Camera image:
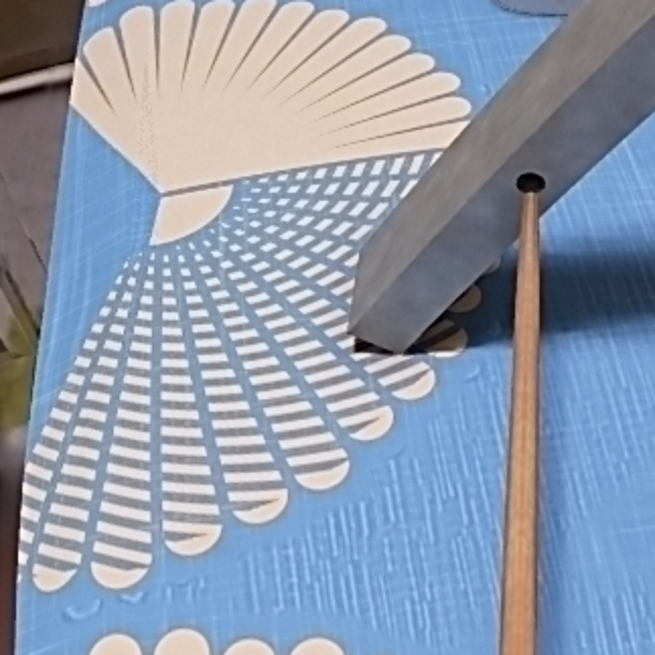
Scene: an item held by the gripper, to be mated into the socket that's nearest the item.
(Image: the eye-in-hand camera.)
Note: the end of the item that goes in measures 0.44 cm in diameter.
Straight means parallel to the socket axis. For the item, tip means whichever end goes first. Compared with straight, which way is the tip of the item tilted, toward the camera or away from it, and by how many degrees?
Away from the camera, 4.6°
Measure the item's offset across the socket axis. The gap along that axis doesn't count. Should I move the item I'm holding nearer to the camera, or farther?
I should move it nearer.
